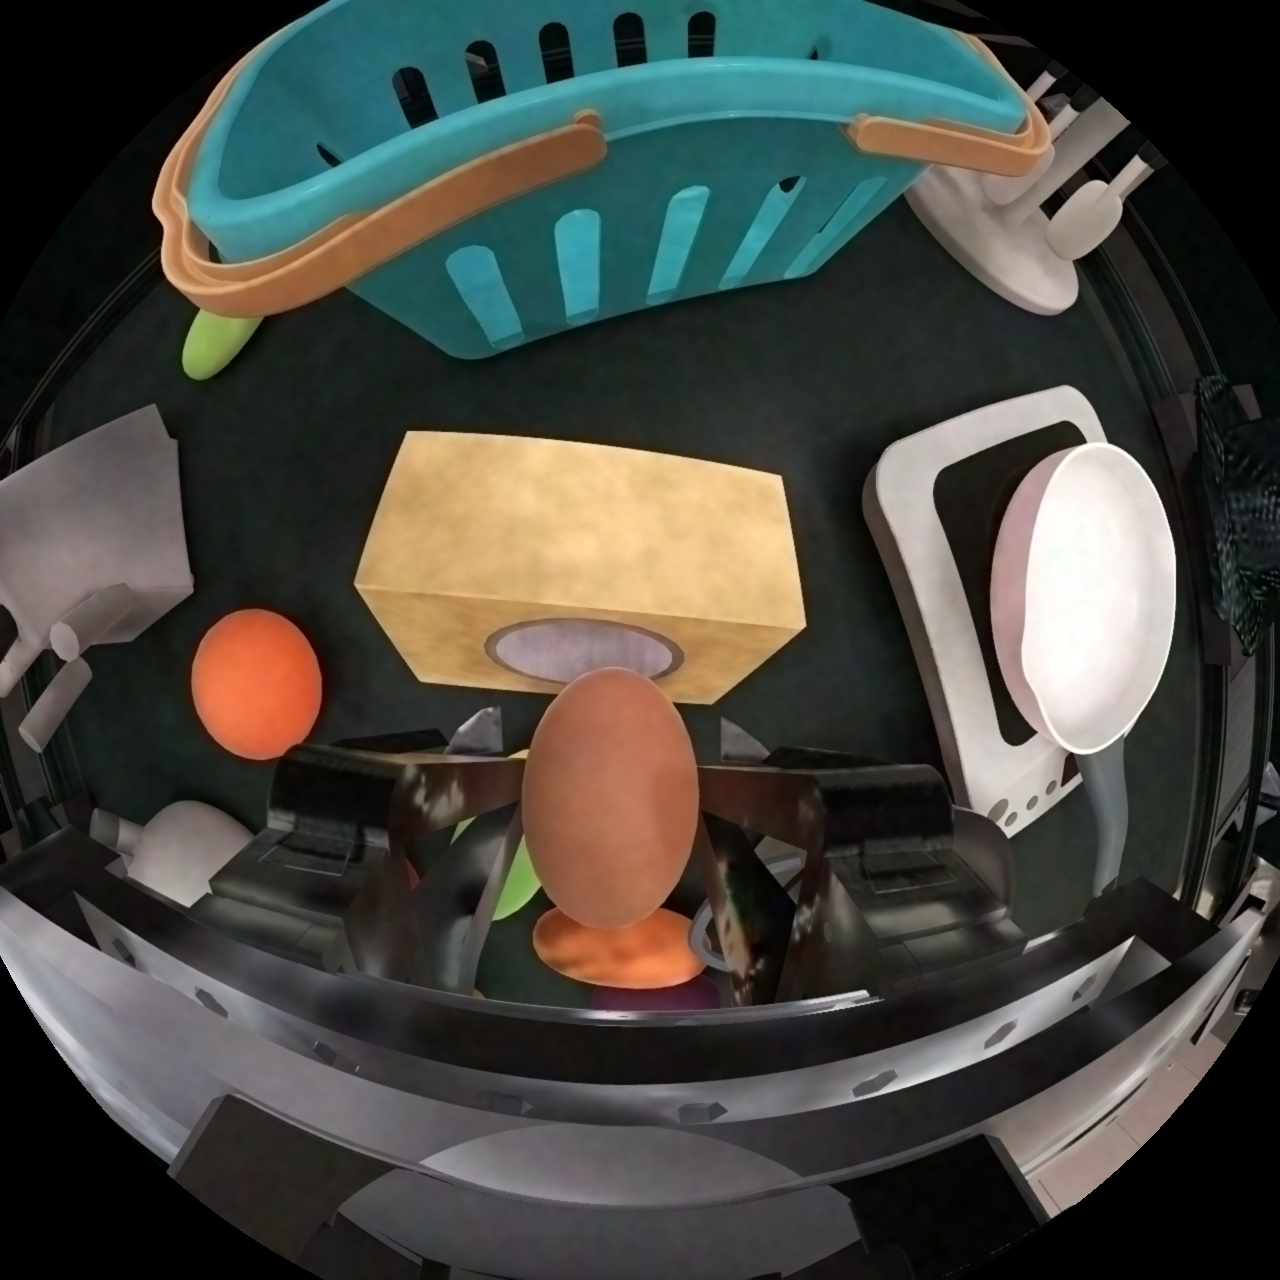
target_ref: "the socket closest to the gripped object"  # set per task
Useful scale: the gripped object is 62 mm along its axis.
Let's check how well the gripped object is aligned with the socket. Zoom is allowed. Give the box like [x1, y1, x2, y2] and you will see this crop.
[360, 480, 910, 1030]
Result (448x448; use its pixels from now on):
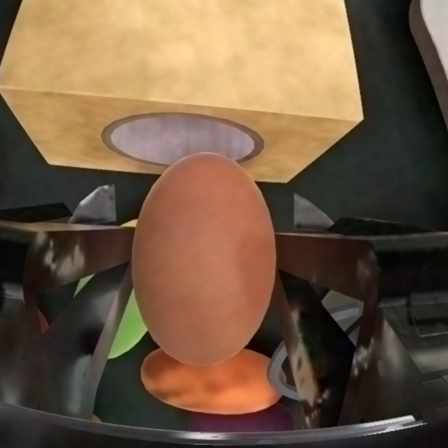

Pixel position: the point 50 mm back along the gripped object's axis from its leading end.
[202, 324]

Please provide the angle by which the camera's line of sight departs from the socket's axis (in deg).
70 deg

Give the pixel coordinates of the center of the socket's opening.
[182, 145]

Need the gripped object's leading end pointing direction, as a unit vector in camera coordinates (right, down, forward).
[0.02, -0.90, 0.44]

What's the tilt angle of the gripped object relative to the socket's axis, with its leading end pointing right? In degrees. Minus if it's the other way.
+1

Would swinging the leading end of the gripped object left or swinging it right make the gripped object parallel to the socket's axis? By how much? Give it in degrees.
Left, 1 deg

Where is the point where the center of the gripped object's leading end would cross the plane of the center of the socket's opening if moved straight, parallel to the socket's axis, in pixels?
[208, 146]

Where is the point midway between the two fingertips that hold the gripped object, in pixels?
[207, 257]

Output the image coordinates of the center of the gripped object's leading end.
[208, 155]

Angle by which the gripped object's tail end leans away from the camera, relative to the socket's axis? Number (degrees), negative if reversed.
-3

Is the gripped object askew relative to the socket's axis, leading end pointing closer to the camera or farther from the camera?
Farther

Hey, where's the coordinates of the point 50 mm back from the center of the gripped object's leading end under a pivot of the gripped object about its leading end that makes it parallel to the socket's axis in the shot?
[204, 323]

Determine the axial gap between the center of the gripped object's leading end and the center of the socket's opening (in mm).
2.8 mm
